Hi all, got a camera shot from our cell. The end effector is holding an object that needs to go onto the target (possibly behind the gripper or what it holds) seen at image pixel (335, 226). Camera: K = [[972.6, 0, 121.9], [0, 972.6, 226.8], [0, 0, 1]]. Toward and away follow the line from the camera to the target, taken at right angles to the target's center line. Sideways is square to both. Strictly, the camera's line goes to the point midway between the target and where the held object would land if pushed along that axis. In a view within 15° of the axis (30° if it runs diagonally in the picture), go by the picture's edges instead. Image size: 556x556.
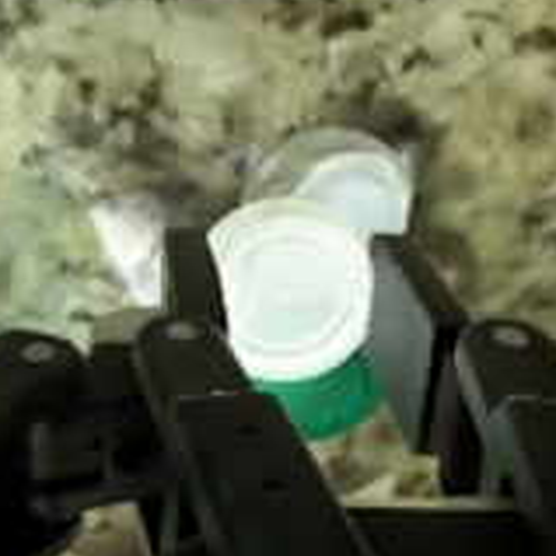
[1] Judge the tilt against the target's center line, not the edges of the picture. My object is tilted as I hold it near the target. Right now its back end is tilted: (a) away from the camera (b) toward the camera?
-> b
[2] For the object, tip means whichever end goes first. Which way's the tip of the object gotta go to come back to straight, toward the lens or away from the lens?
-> Toward
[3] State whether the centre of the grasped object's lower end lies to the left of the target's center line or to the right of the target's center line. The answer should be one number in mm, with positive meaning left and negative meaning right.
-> 12.9
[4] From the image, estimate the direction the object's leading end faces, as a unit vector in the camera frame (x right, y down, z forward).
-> [0.00, -0.36, 0.93]
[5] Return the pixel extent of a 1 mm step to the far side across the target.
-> 4.4
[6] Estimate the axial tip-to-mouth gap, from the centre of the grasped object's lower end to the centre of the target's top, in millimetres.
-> 10.5 mm
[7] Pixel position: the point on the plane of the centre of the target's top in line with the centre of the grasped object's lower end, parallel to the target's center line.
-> (268, 249)
